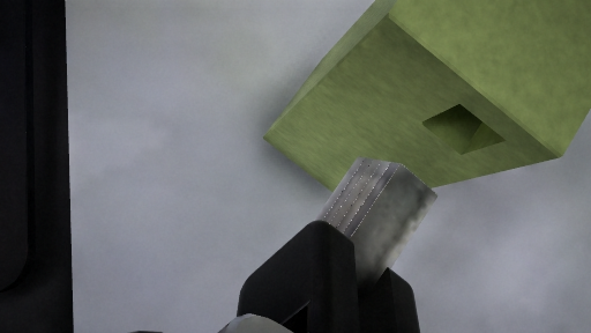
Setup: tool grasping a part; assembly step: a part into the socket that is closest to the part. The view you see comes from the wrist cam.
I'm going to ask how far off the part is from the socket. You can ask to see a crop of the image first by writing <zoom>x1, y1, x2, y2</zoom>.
<zoom>311, 40, 591, 320</zoom>
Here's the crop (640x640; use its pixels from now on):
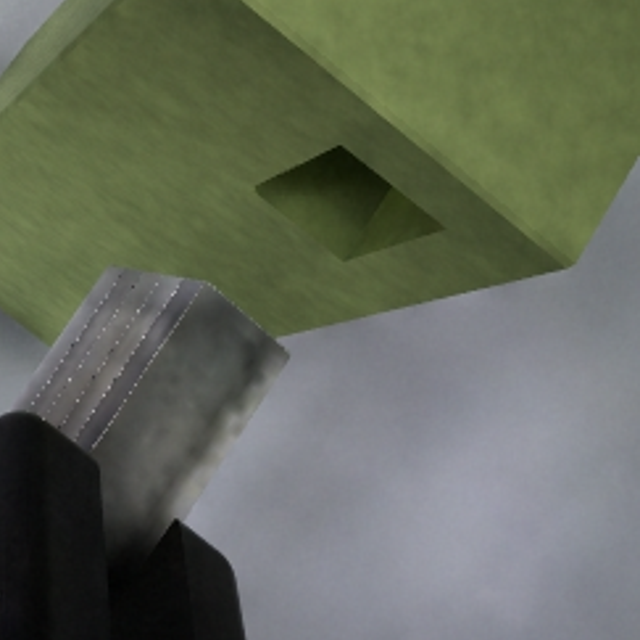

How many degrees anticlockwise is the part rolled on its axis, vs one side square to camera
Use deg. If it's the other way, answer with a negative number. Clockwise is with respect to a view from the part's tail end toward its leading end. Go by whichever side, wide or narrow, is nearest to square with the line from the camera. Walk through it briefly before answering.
Across its leading end, its midline runs from (157, 268) to (237, 339)
Square to the camera, that would run from (147, 270) to (249, 338)
So it's rolled about 30° clockwise
So: -30

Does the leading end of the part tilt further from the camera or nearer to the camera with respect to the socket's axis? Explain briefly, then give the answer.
Leading end at (198, 304)
10 mm back along its center line: (130, 405)
If it were straight, that would be at (131, 403)
The difference has a component of 2.9 px further from the camera
At about 3.23 px/mm, that's 2.9 / 3.23 = 0.9 mm
Its tail end leans asin(0.9 / 10) = 5° that way, so its leading end points nearer to the camera
So: nearer

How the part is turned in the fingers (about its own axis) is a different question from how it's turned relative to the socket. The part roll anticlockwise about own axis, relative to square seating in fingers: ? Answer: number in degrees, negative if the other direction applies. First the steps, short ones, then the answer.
Across its leading end, its midline runs from (157, 268) to (237, 339)
Square in the fingers, that would run from (155, 268) to (239, 339)
So it's rolled about 3° clockwise
So: -3

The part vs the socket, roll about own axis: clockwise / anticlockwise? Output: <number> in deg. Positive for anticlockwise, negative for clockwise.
-15

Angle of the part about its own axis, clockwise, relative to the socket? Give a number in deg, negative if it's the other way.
15
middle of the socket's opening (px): (342, 207)
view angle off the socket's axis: 64°
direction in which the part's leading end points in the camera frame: [0.57, -0.80, 0.17]
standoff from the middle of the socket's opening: 14.2 mm
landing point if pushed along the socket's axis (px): (287, 170)
